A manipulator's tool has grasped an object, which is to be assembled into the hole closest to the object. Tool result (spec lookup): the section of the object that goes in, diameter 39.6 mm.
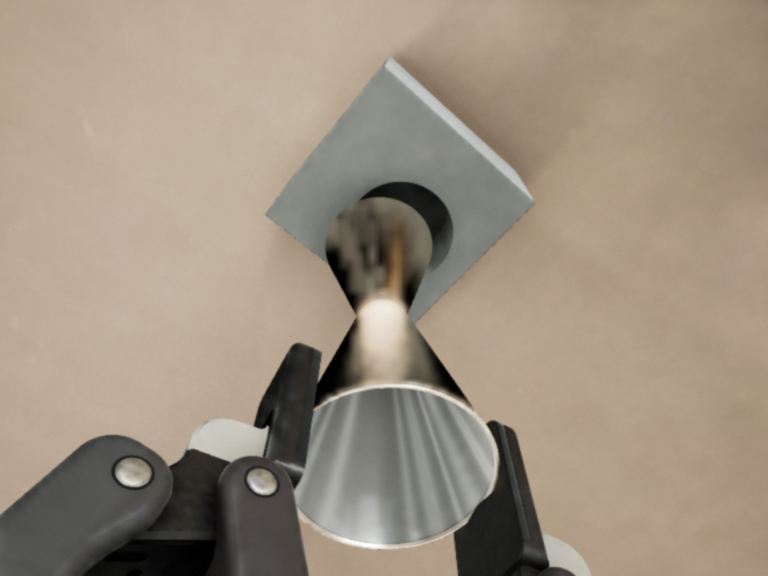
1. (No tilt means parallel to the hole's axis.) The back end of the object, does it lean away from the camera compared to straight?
Yes

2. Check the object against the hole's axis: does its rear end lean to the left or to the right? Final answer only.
right

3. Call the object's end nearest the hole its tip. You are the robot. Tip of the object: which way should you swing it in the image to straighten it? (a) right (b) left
a

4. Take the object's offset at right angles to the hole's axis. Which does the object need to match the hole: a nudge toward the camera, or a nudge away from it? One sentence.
It needs a nudge toward the camera.

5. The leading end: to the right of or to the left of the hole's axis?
left

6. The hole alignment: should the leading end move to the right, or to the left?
right

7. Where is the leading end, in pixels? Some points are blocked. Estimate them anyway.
(379, 247)

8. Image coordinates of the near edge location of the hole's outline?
(405, 181)

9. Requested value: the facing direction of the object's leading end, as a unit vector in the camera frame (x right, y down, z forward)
[-0.03, -0.47, 0.88]

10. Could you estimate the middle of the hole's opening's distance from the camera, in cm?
24.8 cm

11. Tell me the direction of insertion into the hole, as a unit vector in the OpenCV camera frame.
[0.04, -0.41, 0.91]

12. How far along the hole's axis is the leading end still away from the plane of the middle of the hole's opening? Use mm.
16 mm

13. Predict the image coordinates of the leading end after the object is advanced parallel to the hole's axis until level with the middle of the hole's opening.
(380, 233)

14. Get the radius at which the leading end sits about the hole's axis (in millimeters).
8 mm
